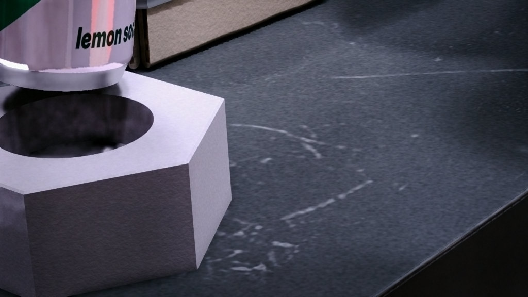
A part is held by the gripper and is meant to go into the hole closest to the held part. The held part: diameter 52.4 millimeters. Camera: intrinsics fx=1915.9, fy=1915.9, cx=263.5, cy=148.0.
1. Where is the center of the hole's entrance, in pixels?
(72, 124)
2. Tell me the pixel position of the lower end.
(54, 73)
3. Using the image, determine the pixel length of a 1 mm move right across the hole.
3.0
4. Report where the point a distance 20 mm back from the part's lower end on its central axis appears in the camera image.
(56, 16)
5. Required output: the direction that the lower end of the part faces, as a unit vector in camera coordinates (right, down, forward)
[-0.08, 0.95, 0.29]
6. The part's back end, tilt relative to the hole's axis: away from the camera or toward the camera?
Away
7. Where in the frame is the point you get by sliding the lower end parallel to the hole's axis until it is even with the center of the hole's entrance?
(56, 97)
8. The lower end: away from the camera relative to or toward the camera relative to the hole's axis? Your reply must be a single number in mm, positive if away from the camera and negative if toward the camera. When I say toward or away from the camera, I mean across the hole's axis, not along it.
+25.8
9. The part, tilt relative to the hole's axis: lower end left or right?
Left
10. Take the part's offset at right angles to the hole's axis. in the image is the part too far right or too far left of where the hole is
too far left
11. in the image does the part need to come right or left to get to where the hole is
right
